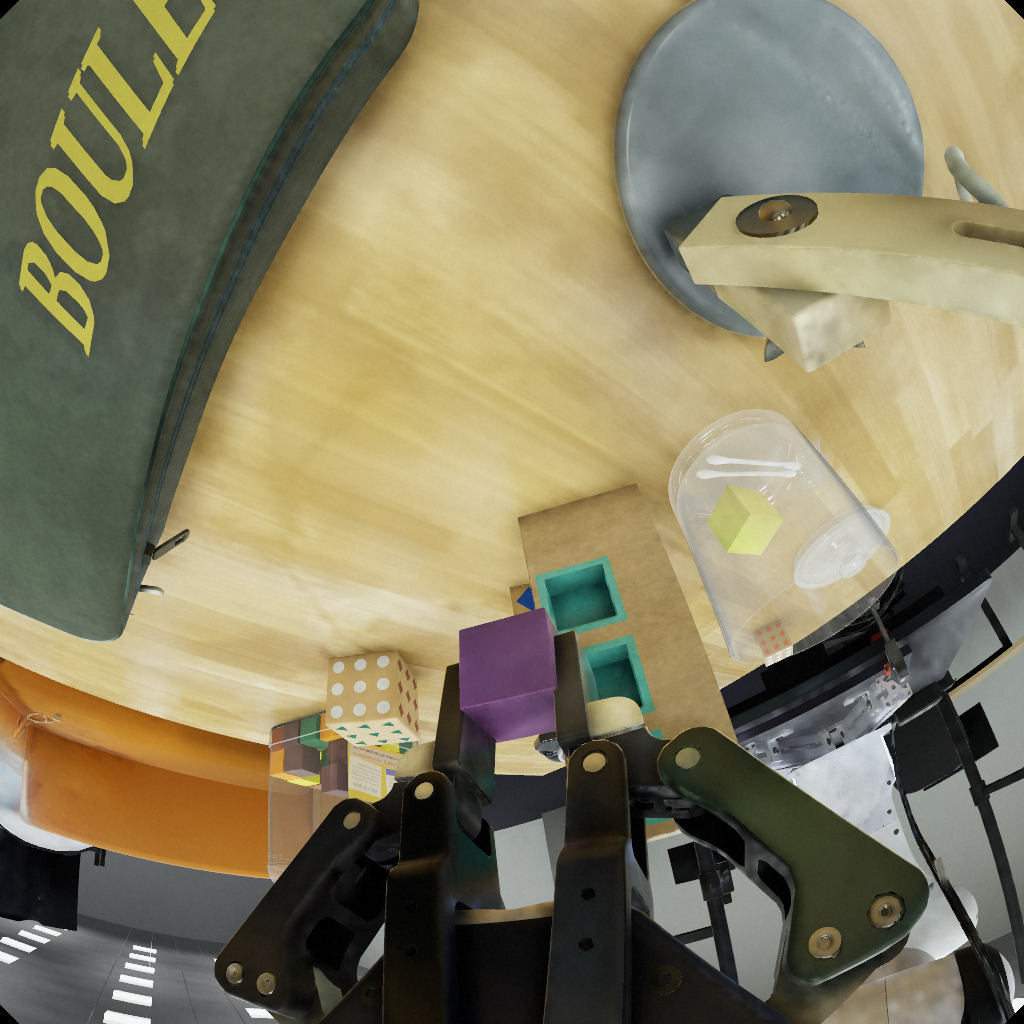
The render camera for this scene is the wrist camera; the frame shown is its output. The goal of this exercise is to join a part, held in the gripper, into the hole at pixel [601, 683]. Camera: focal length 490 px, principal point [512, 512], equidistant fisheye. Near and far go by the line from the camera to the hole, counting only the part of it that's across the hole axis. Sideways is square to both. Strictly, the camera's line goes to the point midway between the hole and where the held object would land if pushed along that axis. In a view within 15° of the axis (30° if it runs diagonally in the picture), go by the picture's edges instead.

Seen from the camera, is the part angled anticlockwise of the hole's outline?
No
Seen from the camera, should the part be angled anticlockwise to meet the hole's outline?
Yes
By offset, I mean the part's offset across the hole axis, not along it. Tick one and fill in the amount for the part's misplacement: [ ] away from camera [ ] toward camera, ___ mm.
Toward camera, 13.1 mm
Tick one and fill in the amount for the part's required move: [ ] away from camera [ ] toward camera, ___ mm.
Away from camera, 13.1 mm
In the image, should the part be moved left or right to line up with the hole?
Right
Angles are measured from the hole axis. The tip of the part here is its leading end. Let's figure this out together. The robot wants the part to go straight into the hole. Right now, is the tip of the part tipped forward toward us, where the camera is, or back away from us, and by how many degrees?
Forward toward us, 7 degrees.
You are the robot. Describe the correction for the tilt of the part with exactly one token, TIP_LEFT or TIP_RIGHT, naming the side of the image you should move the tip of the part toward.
TIP_LEFT
